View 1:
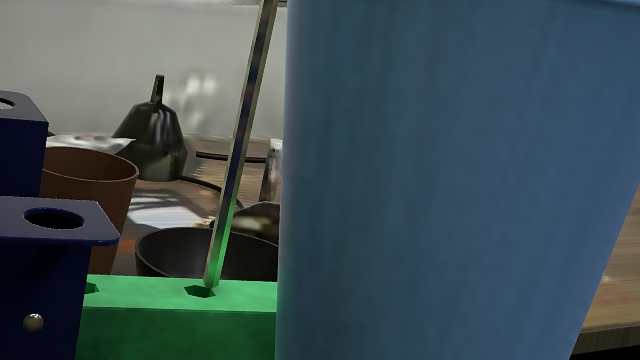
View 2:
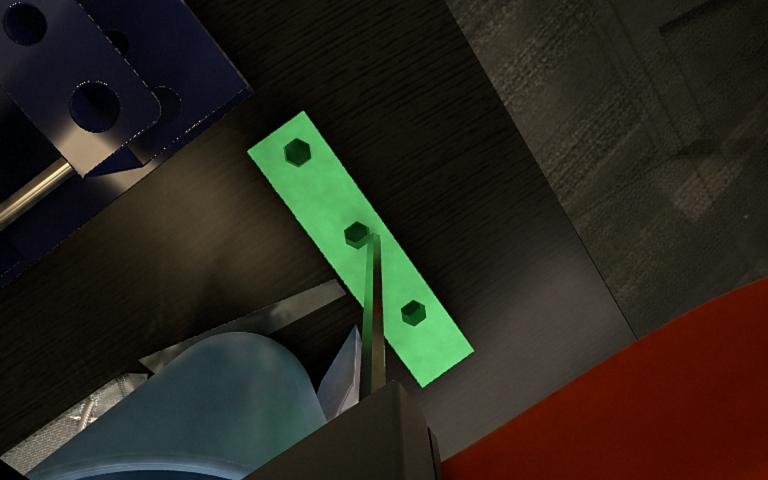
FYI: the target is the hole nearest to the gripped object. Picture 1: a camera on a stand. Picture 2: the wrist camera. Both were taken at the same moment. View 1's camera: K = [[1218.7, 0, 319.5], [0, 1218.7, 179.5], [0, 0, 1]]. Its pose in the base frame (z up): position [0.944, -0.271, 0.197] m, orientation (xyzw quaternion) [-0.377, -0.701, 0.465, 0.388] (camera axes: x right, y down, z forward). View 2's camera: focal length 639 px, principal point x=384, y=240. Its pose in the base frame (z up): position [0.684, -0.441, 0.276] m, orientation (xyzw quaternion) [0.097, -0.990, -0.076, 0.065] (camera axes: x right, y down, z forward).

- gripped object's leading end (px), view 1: x=209, y=285
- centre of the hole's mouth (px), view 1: x=199, y=291
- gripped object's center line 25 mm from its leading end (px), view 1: x=225, y=203
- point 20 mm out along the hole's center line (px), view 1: x=212, y=223
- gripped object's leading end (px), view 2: x=374, y=238
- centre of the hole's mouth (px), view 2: x=357, y=235
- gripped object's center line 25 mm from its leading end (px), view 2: x=377, y=254
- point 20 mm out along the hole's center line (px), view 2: x=362, y=246
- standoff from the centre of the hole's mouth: 0.0003 m
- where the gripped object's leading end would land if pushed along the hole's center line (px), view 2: x=374, y=238
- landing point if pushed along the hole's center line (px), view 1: x=209, y=286

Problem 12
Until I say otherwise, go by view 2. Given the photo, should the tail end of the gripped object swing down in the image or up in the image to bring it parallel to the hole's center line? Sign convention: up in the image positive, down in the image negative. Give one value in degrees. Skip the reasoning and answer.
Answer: 1

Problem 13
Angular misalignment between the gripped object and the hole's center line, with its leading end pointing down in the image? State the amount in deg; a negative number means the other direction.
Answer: -1

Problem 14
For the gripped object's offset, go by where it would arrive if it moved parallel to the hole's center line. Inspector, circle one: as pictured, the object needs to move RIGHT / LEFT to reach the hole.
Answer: Left

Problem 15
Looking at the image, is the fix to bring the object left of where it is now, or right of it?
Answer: The fix is to bring it left.

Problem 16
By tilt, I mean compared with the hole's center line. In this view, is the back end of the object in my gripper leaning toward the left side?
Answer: Yes

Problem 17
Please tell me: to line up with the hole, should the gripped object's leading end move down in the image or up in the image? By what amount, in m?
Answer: 0.0012 m up

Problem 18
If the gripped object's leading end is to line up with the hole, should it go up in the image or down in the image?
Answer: up

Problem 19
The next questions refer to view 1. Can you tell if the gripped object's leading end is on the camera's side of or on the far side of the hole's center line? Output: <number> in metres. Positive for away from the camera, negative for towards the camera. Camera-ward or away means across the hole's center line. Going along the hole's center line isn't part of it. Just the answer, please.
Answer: 0.0050

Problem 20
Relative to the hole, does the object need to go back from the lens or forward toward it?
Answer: Forward toward the lens, 5.0 mm.
